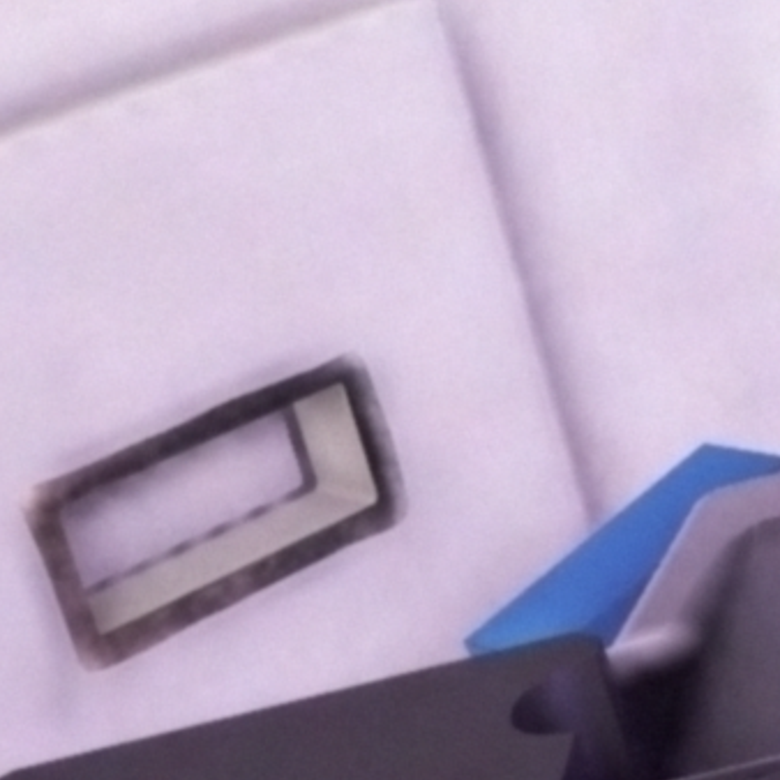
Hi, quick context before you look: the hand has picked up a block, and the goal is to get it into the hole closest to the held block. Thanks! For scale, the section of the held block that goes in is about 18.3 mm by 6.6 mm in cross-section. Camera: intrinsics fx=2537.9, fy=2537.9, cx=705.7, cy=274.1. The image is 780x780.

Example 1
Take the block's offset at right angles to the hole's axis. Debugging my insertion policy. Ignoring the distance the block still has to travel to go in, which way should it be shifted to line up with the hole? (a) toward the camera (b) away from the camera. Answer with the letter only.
a
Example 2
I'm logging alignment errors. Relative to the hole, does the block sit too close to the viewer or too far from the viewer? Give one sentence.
It sits too far from the viewer.
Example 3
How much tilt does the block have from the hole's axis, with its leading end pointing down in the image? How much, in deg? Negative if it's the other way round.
0
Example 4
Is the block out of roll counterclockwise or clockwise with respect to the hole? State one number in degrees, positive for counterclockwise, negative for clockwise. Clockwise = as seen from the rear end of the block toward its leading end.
11
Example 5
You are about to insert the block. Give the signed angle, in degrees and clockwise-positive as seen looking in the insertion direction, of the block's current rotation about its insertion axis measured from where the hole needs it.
-11°
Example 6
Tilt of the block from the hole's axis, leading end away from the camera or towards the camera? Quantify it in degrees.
Towards, 1°
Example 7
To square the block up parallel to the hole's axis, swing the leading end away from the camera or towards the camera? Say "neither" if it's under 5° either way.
neither
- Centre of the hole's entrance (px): x=227, y=505
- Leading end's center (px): x=612, y=587
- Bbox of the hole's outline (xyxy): [54, 376, 386, 642]
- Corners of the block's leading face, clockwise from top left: x=461, y=641, x=704, y=441, x=751, y=538, x=515, y=741
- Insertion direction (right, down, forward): [-0.61, -0.04, 0.79]
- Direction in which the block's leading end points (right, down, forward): [-0.61, -0.05, 0.79]
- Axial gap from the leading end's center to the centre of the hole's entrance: 2.69 cm
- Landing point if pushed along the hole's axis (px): x=362, y=529
